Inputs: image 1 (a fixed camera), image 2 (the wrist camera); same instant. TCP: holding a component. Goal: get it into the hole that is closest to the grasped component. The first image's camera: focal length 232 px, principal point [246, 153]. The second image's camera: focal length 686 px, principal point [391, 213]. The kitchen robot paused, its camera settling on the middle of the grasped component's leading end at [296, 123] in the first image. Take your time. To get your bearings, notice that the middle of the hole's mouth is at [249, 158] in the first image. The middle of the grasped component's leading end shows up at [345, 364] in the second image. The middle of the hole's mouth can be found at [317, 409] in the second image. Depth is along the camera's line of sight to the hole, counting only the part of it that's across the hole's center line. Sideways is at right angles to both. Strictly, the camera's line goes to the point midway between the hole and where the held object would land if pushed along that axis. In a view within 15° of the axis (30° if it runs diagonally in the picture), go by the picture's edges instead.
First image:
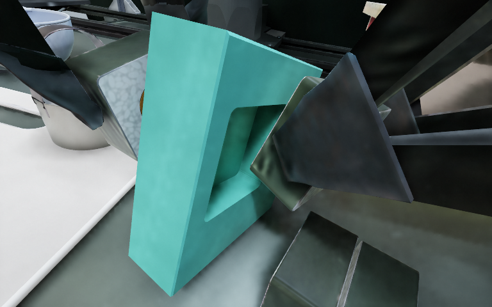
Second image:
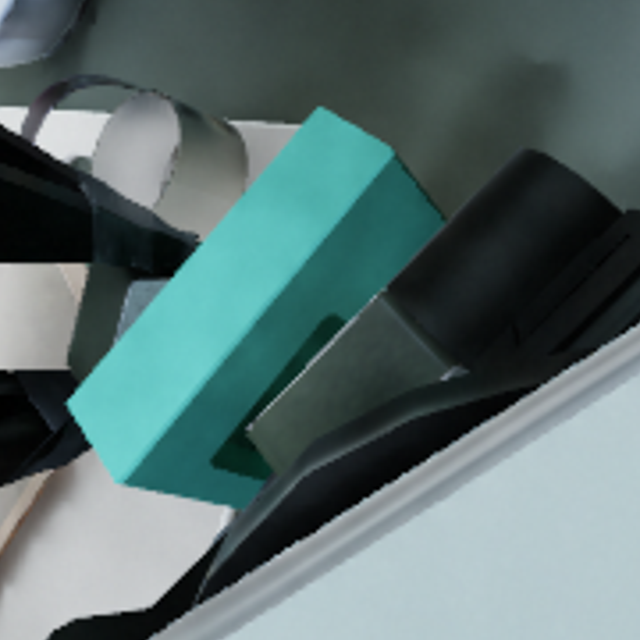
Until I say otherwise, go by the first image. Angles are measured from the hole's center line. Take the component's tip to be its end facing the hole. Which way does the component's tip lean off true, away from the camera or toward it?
Away
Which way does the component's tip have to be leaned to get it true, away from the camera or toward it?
Toward
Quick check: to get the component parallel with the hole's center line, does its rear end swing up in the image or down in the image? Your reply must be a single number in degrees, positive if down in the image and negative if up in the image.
-14
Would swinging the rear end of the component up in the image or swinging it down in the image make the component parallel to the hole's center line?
up
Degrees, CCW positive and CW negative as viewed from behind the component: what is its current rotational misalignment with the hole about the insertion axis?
3°
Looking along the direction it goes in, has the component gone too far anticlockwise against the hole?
Yes
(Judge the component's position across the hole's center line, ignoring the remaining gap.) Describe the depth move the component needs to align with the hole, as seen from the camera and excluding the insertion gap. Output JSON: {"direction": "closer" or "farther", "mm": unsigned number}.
{"direction": "closer", "mm": 7.7}
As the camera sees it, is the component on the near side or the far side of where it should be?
the far side
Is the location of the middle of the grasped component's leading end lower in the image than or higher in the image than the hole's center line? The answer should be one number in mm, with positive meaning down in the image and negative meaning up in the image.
-18.8
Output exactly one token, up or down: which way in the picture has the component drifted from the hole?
up
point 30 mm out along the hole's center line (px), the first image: [327, 198]
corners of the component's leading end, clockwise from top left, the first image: [299, 73], [342, 81], [295, 152], [246, 170]
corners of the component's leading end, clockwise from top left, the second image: [378, 280], [430, 315], [319, 431], [237, 427]
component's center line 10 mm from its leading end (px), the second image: [376, 400]
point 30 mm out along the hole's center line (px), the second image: [406, 500]
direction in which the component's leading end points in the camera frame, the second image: [-0.65, -0.62, 0.43]
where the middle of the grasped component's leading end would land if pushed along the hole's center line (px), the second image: [321, 342]
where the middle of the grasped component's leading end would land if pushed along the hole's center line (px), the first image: [277, 115]
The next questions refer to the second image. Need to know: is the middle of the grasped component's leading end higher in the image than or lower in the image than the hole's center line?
higher
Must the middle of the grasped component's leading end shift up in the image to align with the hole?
no
